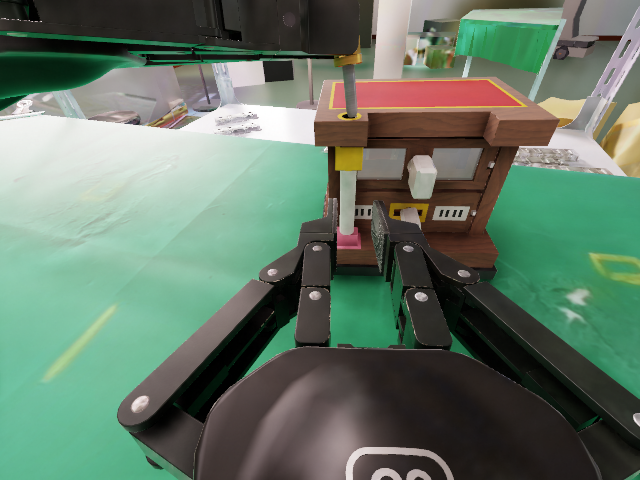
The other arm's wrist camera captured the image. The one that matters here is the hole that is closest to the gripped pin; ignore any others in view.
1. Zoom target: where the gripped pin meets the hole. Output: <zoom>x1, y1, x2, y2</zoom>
<zoom>310, 50, 410, 150</zoom>
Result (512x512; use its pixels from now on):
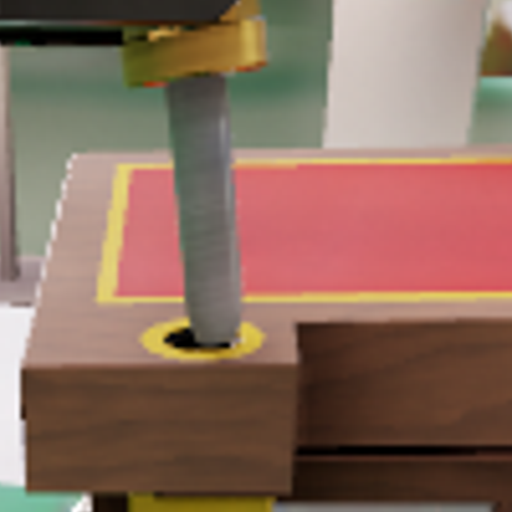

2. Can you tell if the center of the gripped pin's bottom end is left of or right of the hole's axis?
right

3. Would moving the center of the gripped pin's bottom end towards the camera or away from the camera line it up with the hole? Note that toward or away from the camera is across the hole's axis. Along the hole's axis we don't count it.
away

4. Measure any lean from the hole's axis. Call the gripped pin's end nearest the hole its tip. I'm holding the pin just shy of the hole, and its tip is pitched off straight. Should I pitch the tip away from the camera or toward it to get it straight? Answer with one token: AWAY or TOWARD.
AWAY

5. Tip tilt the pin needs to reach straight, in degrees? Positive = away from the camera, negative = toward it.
+11.8°

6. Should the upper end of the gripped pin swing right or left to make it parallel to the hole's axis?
right

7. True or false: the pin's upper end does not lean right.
true
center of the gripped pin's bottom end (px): (217, 342)
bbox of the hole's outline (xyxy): [168, 327, 236, 350]
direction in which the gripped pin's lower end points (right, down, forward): [0.14, 0.87, 0.47]

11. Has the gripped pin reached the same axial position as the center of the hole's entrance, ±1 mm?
yes
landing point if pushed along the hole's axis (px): (217, 351)
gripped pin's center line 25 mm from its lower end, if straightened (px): (227, 68)
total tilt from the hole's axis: 13.9 degrees
